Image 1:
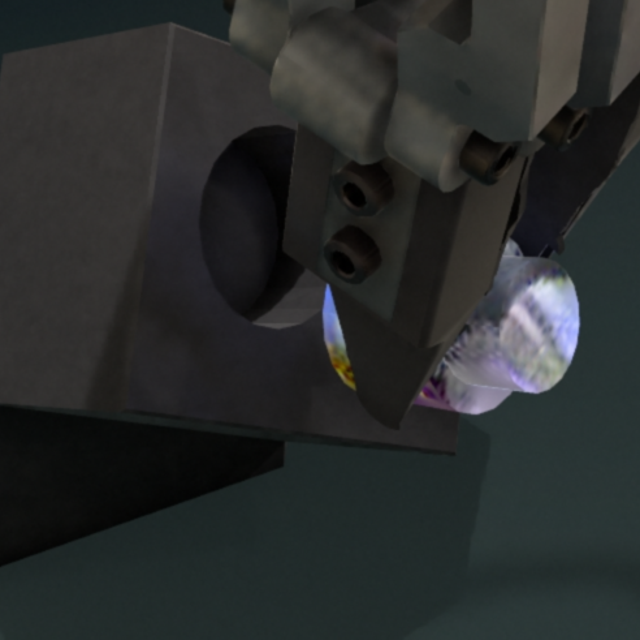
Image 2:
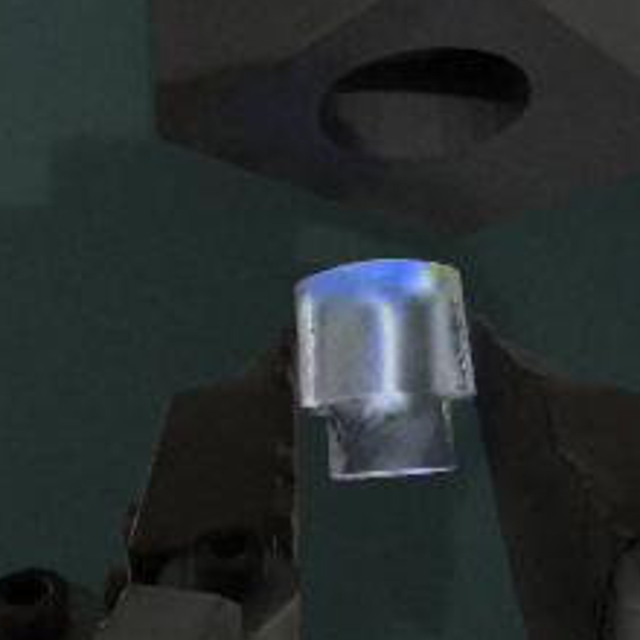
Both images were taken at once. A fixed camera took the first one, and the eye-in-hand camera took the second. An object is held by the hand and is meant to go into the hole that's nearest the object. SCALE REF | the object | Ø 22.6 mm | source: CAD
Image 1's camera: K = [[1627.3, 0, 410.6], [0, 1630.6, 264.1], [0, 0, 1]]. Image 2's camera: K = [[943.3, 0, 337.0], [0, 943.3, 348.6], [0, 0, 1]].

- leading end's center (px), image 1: (376, 310)
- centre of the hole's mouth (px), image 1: (278, 226)
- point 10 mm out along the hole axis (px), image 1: (329, 224)
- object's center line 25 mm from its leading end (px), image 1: (533, 325)
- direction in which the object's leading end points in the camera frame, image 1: [-0.76, -0.05, 0.65]
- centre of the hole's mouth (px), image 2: (423, 108)
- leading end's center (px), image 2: (376, 276)
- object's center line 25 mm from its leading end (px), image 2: (392, 465)
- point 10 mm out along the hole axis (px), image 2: (431, 179)
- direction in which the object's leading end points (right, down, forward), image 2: [-0.08, -0.98, 0.18]
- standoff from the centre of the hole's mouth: 19.4 mm
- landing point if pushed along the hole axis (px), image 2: (364, 144)
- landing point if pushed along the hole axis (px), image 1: (275, 310)

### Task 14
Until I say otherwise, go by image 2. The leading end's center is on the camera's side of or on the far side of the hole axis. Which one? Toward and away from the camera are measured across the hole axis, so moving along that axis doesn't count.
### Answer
far side

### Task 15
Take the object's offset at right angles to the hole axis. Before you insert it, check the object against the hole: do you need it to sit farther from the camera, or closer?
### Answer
Closer

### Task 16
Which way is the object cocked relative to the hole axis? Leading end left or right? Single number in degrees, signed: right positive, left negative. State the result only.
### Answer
0

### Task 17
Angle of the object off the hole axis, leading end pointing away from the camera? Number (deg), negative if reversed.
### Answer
-5

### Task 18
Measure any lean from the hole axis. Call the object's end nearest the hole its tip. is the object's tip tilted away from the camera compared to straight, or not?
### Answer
no
